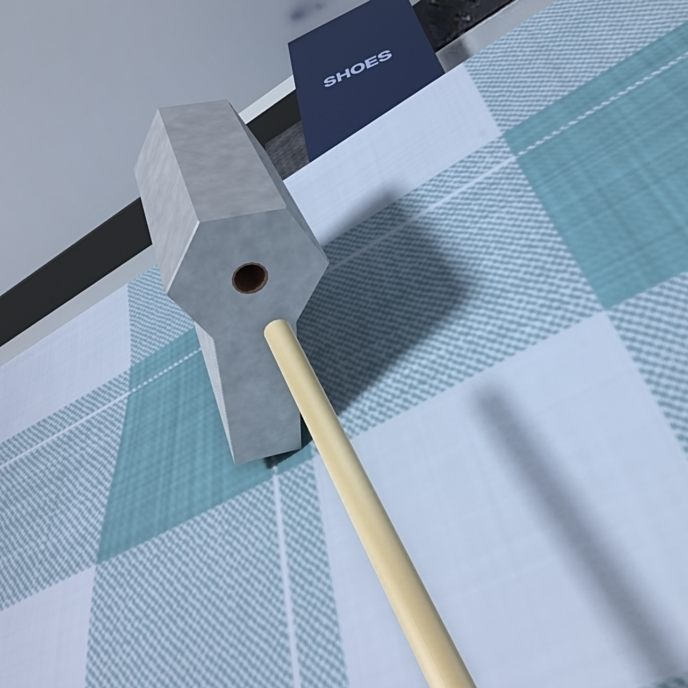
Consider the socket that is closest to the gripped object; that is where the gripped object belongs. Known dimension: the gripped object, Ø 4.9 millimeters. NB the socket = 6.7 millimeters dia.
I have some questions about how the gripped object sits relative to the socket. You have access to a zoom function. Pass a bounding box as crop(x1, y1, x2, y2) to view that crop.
crop(160, 150, 420, 410)
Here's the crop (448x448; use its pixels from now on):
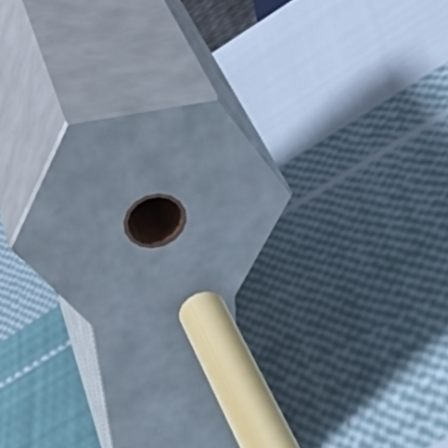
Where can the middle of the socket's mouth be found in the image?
(155, 221)
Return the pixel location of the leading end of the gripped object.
(200, 307)
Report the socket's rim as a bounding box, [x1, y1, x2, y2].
[127, 197, 182, 244]
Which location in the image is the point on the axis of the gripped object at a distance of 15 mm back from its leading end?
(248, 403)
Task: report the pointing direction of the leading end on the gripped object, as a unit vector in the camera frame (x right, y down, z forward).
[-0.37, -0.64, 0.68]
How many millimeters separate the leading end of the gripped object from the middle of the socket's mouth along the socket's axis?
25 mm
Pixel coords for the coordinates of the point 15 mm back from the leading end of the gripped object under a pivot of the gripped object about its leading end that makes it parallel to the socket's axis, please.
(239, 398)
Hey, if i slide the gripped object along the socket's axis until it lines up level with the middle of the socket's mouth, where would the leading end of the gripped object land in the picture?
(148, 184)
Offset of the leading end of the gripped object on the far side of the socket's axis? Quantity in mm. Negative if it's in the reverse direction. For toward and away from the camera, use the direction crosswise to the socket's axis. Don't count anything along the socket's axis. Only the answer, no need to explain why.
-5
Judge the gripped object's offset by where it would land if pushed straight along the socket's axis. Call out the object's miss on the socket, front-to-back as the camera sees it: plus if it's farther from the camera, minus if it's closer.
-5 mm
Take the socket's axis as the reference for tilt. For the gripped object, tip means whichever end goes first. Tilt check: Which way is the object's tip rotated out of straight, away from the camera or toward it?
The tip is rotated 4° toward the camera.
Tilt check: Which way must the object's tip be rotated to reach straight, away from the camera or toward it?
The tip must be rotated 4° away from the camera.
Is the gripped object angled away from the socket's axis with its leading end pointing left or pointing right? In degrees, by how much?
left, 2°
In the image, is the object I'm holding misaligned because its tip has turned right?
No
